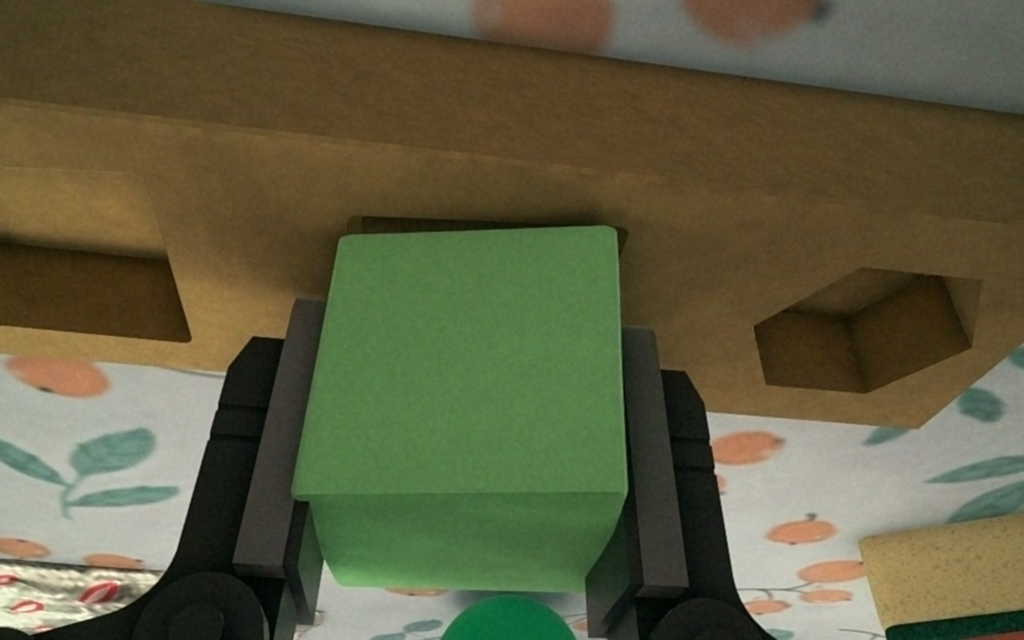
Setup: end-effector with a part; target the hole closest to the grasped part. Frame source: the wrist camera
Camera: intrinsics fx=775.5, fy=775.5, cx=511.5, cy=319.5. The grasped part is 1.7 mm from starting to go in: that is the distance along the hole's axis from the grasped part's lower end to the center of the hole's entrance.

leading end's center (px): (477, 301)
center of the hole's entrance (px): (475, 299)
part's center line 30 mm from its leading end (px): (469, 486)
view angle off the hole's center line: 53 degrees
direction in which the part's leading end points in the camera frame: [0.01, -0.82, 0.58]
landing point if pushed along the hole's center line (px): (477, 293)
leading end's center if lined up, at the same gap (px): (475, 308)

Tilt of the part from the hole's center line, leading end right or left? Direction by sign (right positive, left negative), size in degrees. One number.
0

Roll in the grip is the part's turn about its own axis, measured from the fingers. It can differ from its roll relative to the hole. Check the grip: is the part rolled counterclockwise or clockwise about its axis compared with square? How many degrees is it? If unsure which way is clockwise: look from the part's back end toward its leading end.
counterclockwise, 6 degrees

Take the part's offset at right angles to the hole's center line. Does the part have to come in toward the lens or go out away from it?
out

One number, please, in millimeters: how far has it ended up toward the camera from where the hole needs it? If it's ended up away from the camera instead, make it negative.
+1.7 mm

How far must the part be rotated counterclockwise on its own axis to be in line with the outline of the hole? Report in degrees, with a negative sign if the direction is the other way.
-7

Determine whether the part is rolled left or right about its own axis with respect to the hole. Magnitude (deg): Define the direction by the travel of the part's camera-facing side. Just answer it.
left, 7 degrees
